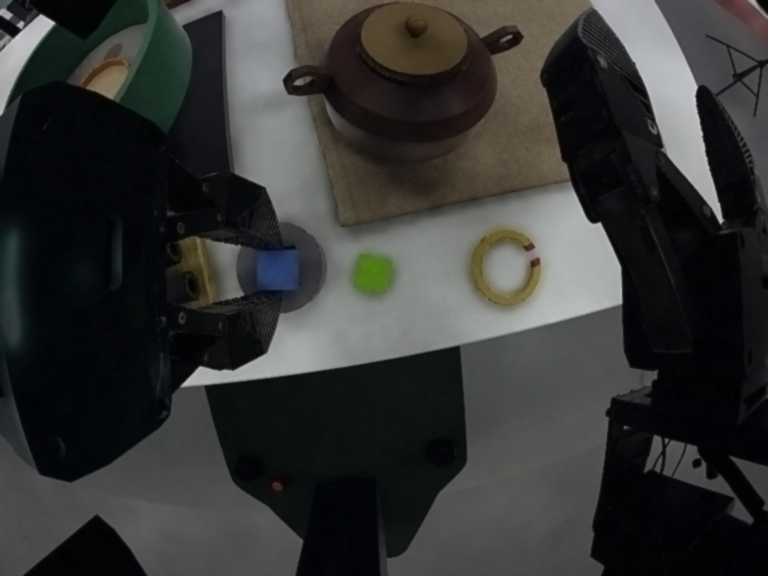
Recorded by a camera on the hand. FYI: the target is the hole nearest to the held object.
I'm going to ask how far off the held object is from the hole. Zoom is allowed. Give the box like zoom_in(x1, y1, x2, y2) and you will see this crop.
zoom_in(230, 220, 340, 330)
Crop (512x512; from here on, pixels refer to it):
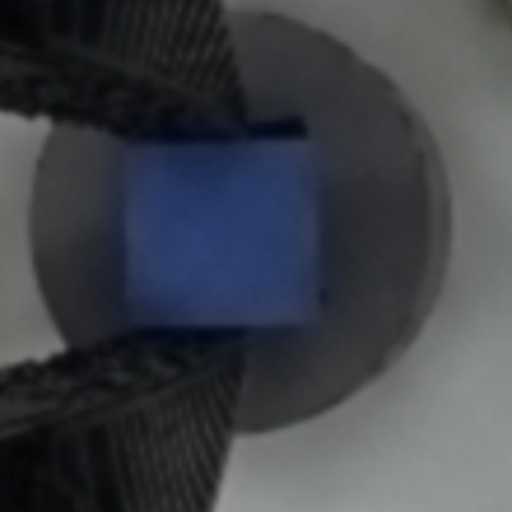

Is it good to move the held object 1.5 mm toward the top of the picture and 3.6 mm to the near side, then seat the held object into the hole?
No. That move goes the wrong way. Twist the held object 6° counterclockwise, as seen from its tail end. Shift the held object 1.5 mm toward the top of the picture and 3.6 mm to the far side. Then push it straight in.

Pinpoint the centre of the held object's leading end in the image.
(234, 233)

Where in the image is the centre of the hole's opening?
(223, 222)

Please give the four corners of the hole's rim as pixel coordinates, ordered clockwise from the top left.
(125, 141), (303, 116), (324, 305), (146, 327)

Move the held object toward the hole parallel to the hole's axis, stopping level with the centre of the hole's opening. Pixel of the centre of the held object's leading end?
(246, 233)
